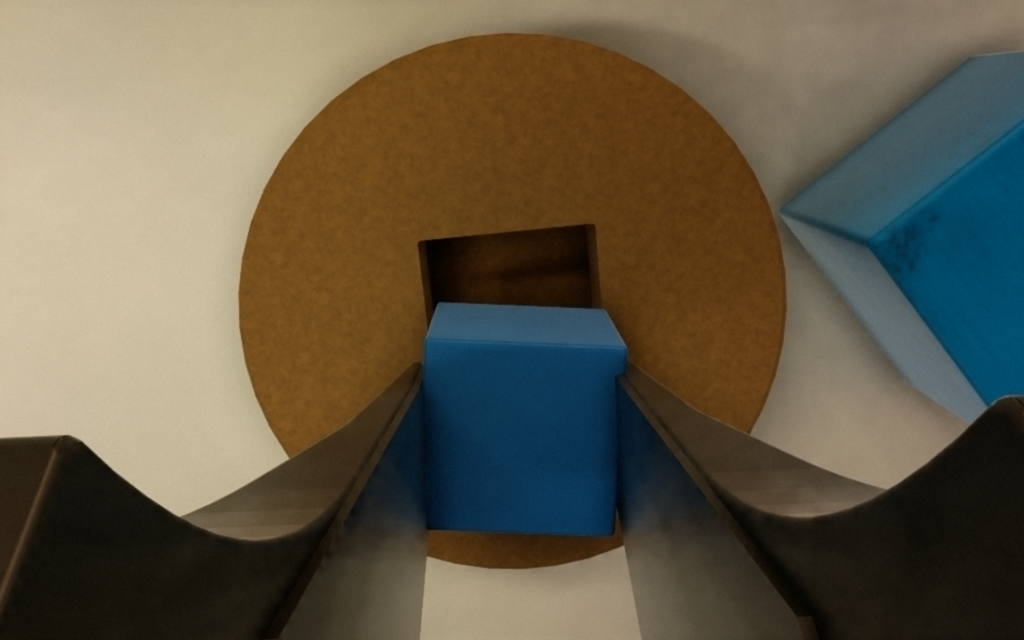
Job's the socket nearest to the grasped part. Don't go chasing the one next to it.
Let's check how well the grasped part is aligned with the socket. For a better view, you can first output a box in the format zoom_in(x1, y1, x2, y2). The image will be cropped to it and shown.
zoom_in(280, 80, 840, 640)
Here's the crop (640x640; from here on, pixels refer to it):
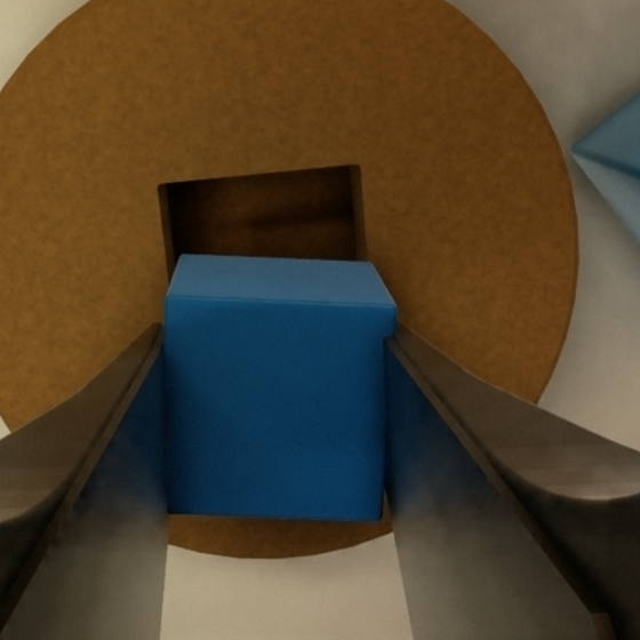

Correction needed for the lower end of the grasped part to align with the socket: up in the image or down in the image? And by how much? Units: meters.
Up, 0.0121 m

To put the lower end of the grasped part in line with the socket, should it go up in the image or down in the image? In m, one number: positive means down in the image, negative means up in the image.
-0.0121
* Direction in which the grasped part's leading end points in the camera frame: [-0.01, -0.21, 0.98]
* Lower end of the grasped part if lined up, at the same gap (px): (268, 274)
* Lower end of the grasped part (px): (271, 351)

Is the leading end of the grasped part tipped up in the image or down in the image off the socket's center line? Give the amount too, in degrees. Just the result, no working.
Down, 1°

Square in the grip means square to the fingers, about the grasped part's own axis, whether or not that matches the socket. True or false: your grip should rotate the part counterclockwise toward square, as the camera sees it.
True

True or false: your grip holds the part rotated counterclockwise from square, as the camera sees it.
False
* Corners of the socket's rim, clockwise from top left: (156, 183), (360, 163), (375, 359), (180, 378)

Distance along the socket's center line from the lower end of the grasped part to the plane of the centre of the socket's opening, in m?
Unclear when looking along the axis: about 0.0000 to 0.0150 m. A side view would help.

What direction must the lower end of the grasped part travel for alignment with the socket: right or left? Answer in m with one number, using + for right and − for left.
-0.0006

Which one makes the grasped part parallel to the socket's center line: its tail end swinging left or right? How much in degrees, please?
Right, 1°
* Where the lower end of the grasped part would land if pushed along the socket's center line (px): (271, 349)
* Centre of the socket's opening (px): (268, 273)

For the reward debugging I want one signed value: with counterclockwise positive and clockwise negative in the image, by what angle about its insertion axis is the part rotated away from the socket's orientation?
-8°

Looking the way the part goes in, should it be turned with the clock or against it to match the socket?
Against it
